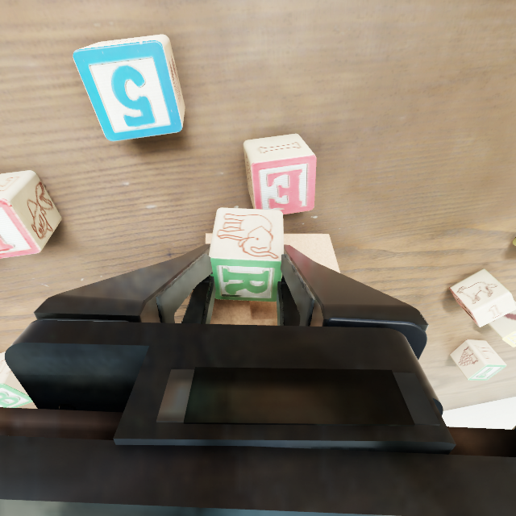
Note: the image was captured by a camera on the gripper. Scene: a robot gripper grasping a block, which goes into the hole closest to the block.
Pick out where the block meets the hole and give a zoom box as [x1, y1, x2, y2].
[130, 180, 340, 390]
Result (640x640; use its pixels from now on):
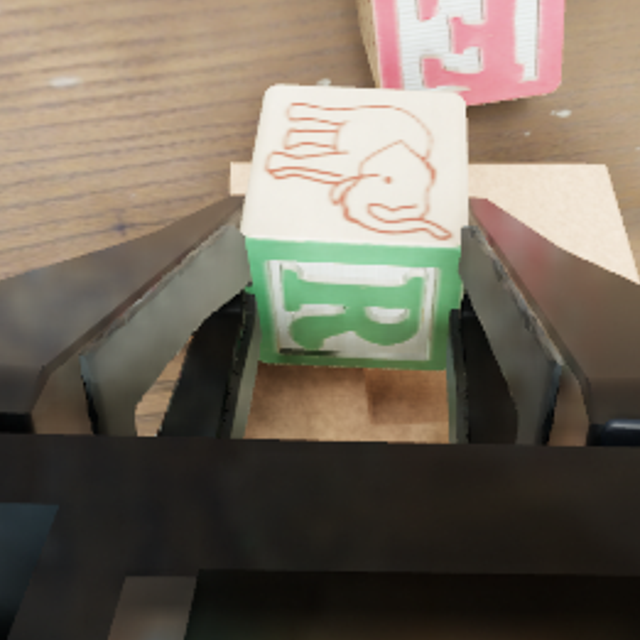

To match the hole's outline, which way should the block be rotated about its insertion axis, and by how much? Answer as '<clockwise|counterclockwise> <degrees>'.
counterclockwise 9.2

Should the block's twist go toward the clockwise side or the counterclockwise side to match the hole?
counterclockwise

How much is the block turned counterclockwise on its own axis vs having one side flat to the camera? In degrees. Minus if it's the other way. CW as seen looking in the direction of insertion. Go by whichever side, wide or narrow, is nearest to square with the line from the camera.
-3.3

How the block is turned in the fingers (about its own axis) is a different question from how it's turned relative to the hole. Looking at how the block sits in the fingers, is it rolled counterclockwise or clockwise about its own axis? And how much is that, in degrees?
Clockwise, 0.3°

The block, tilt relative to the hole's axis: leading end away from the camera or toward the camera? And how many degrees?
Toward, 4.5°

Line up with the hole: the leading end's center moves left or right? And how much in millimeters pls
Right, 16.8 mm

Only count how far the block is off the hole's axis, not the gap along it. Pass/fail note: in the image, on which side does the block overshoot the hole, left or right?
Left
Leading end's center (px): [359, 289]
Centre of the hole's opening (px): [449, 336]
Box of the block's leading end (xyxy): [256, 216, 451, 373]
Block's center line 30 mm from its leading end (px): [359, 158]
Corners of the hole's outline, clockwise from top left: [352, 260], [519, 258], [553, 416], [369, 425]
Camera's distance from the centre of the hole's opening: 15.9 cm
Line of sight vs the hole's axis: 29.5°
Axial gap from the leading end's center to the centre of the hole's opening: 9.9 mm
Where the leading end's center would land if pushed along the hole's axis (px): [352, 318]
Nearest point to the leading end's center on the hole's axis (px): [462, 309]
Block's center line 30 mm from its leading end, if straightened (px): [387, 180]
